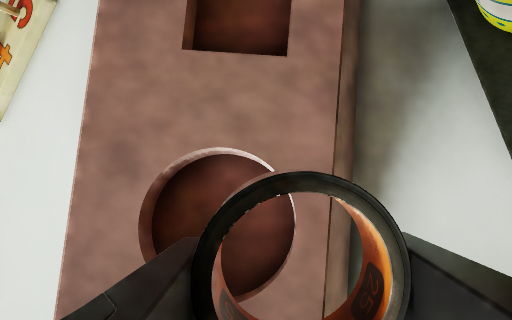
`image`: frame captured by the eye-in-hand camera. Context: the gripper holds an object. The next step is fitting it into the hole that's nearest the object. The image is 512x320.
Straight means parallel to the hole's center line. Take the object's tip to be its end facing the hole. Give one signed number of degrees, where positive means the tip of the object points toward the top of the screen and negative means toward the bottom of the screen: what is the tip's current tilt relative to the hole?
7.4
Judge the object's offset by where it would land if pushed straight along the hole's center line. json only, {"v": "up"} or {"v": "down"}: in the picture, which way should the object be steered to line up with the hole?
{"v": "up"}
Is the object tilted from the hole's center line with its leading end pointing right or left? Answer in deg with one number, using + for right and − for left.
-3.9
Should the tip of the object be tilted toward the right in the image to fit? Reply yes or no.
yes
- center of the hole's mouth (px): (216, 225)
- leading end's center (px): (291, 255)
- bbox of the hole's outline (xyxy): [138, 147, 296, 306]
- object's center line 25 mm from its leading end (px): (303, 281)
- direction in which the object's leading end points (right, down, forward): [-0.01, 0.00, 1.00]
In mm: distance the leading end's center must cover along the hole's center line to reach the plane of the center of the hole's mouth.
Hard to tell when looking along the axis: probably 20 to 35 mm. A side view would help.
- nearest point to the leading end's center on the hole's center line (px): (203, 226)
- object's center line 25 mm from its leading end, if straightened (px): (295, 266)
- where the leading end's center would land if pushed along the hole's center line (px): (289, 249)
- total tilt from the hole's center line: 8.4°
